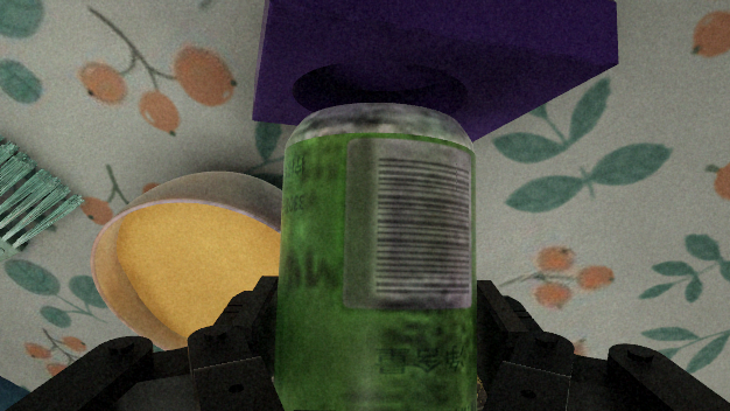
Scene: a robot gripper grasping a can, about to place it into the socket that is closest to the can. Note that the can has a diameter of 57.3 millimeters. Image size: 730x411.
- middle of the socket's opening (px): (379, 98)
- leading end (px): (380, 129)
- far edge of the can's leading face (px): (379, 150)
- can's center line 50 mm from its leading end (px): (376, 294)
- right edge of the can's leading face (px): (462, 131)
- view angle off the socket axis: 69°
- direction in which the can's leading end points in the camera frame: [0.02, -0.99, 0.13]
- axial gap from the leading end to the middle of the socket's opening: 15.6 mm
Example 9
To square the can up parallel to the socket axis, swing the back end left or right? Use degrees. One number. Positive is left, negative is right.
0
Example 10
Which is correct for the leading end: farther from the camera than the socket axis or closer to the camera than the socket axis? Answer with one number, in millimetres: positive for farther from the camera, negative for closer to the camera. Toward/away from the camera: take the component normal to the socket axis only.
-15.1
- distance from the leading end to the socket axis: 15.1 mm
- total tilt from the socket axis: 0°
